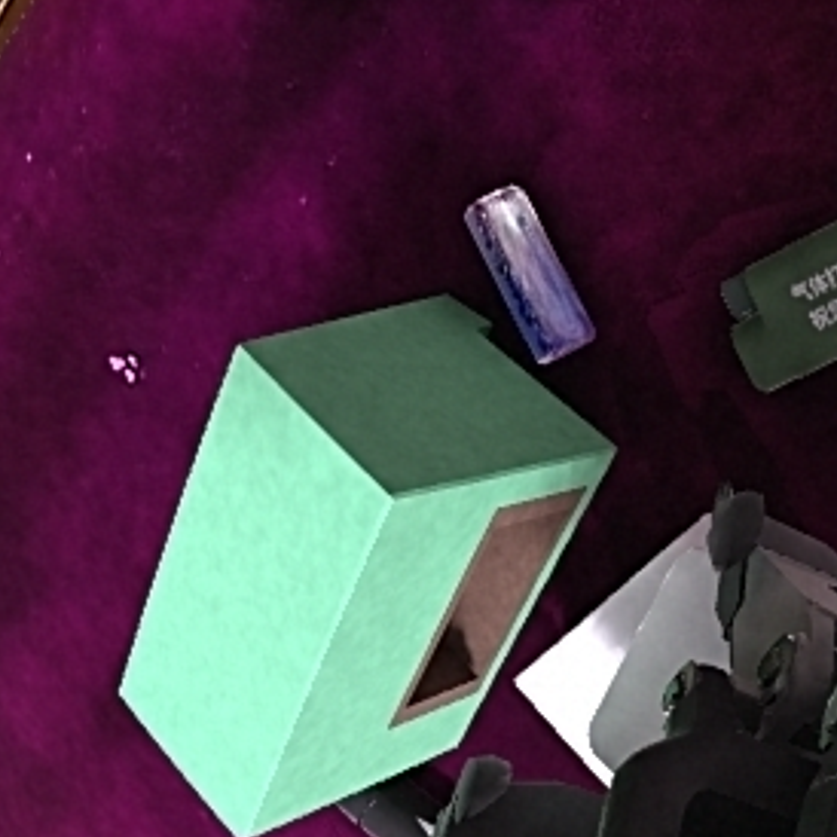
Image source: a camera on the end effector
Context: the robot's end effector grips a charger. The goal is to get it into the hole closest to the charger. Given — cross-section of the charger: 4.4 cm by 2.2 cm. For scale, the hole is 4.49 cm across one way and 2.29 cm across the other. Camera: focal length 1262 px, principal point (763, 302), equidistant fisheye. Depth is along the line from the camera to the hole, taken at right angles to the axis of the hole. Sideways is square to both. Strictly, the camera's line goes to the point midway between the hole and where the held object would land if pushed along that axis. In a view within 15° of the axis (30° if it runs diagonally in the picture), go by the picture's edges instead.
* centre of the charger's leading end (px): (665, 632)
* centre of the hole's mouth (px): (485, 610)
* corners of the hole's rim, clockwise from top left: (494, 528), (569, 508), (479, 678), (404, 708)
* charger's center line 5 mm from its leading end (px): (687, 649)
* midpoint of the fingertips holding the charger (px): (694, 667)
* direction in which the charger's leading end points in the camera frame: [-0.76, -0.49, 0.42]
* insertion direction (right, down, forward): [-0.76, -0.54, 0.36]
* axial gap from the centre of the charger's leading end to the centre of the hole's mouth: 33.6 mm
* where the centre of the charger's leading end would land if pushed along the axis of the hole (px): (527, 512)
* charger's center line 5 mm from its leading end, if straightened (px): (687, 650)

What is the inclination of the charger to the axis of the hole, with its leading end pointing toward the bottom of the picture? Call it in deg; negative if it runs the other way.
1

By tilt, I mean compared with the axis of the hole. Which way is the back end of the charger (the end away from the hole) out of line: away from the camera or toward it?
Toward it

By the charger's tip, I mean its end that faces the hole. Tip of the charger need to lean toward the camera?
Yes

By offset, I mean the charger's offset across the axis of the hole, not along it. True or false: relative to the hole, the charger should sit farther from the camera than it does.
True

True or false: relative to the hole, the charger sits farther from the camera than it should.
False

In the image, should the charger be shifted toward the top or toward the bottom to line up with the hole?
Toward the bottom

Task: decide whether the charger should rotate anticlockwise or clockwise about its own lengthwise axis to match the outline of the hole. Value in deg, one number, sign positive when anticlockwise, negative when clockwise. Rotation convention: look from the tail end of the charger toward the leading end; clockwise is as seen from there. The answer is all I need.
1
